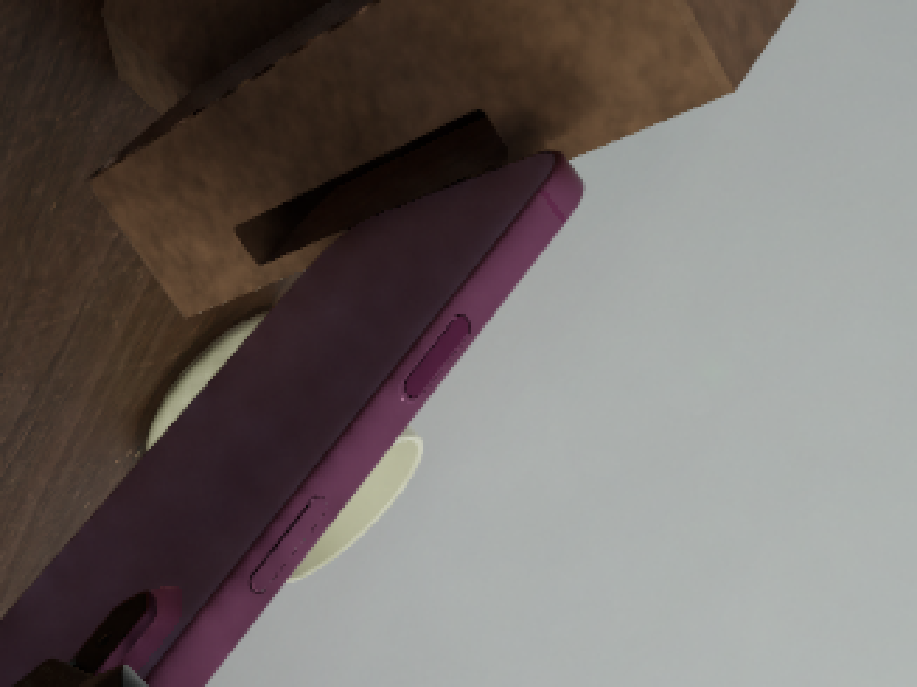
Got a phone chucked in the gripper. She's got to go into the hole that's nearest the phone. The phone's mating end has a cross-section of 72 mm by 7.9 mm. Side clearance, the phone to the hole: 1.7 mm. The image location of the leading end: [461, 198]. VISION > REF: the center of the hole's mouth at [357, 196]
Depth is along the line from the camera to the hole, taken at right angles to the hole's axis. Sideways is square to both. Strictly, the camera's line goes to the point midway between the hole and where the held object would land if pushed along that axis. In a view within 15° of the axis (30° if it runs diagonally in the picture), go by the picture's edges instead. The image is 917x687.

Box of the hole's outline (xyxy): [231, 106, 512, 267]
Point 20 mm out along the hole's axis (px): [309, 245]
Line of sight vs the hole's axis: 43°
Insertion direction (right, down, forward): [0.57, -0.62, 0.54]
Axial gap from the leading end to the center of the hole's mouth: 6 mm
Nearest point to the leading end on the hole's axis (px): [343, 210]
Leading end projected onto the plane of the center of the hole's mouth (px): [474, 182]
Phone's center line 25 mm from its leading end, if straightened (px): [402, 267]

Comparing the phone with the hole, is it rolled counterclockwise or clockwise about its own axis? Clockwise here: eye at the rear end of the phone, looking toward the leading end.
Counterclockwise

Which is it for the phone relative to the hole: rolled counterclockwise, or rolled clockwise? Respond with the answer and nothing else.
Counterclockwise

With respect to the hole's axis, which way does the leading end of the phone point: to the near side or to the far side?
Near side

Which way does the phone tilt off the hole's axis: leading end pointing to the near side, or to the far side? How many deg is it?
12° to the near side

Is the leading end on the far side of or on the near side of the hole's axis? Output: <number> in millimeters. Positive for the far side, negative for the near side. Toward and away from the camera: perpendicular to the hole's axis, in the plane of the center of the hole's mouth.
-23

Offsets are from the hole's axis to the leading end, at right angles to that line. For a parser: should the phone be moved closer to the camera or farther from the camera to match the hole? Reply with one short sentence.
It should be moved farther from the camera.
